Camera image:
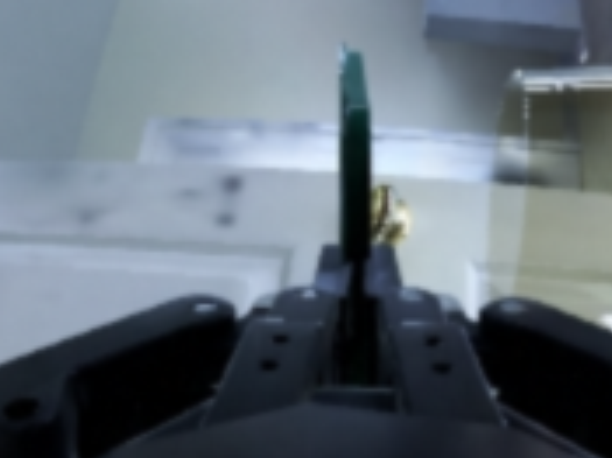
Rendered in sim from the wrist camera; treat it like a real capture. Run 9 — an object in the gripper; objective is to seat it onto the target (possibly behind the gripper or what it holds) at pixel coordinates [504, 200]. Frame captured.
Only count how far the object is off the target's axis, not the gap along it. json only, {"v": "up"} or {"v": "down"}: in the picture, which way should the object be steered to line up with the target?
{"v": "up"}

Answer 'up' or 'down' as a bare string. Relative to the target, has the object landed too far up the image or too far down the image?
down

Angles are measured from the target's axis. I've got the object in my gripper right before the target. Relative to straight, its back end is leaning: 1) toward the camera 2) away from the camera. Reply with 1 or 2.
1

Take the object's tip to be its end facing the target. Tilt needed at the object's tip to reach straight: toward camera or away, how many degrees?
Toward, 4°

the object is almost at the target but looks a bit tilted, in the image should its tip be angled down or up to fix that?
its tip should be angled down.

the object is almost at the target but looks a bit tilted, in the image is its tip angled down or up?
its tip is angled up.

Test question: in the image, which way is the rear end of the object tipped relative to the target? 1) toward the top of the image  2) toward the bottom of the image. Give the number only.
2
